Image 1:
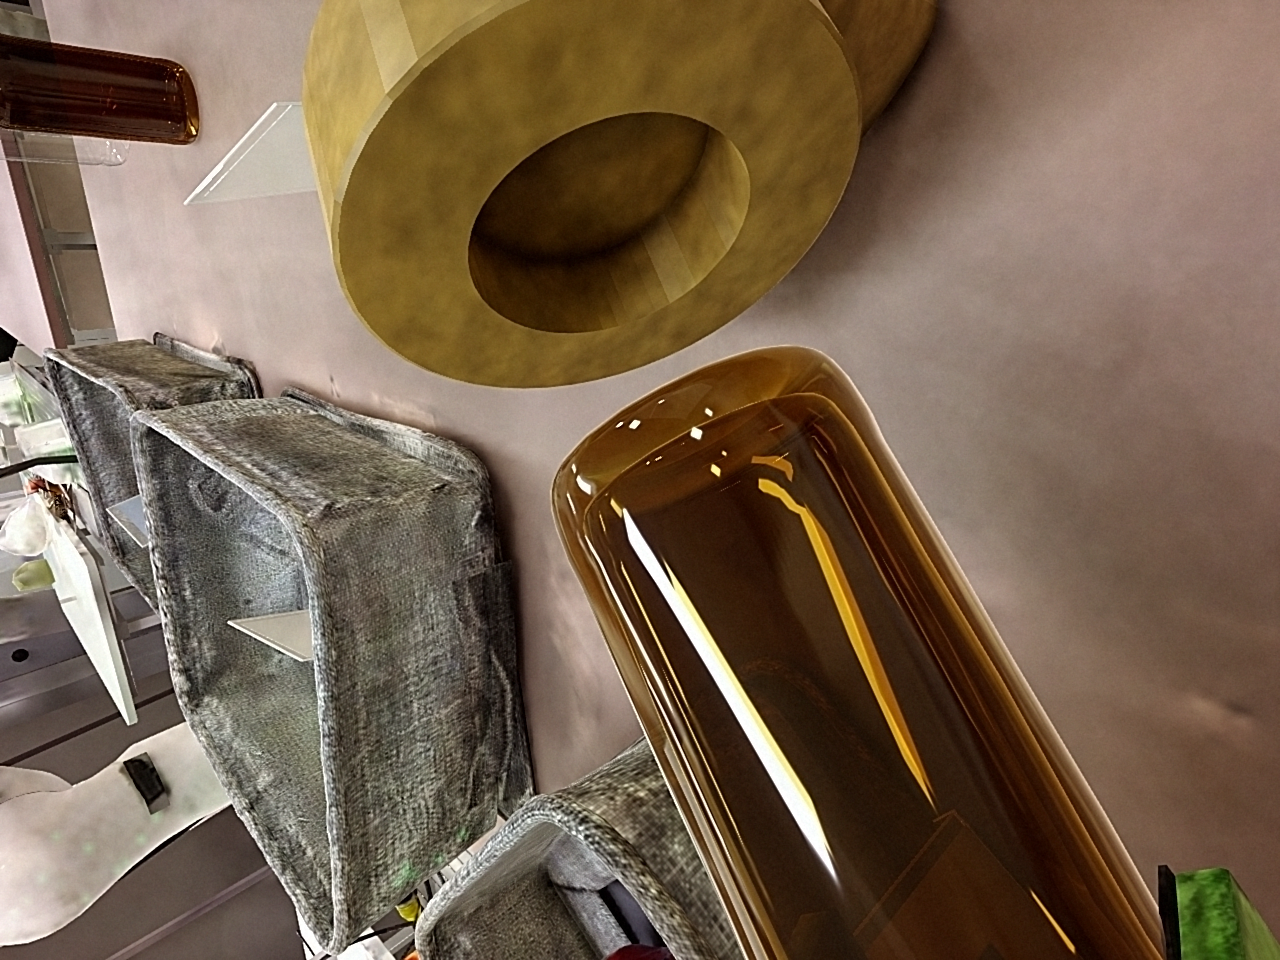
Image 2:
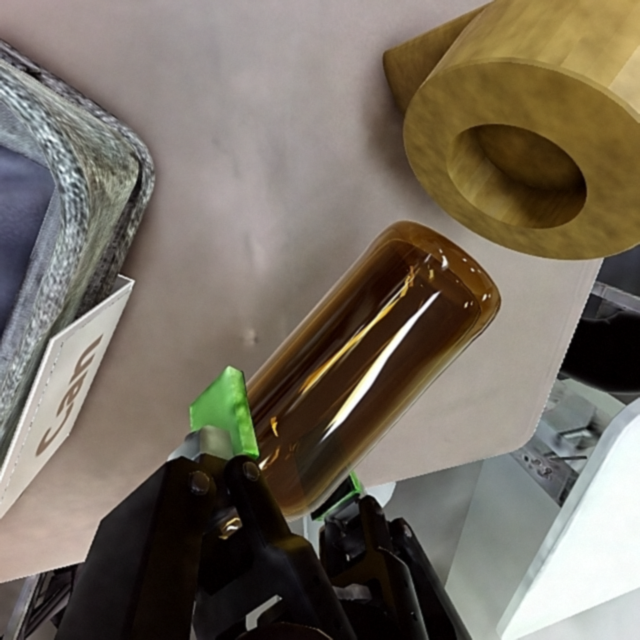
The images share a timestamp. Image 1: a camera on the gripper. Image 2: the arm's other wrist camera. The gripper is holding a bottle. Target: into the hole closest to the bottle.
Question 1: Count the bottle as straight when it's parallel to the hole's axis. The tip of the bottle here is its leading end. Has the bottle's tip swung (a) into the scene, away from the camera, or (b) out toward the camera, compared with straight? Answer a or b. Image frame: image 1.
b
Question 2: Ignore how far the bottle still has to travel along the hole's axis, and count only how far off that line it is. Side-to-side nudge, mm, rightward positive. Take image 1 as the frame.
0.7 mm
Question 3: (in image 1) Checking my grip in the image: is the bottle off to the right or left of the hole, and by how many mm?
Left, 0.7 mm
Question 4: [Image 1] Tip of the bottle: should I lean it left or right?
Right.
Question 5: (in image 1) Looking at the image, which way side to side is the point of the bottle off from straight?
Left
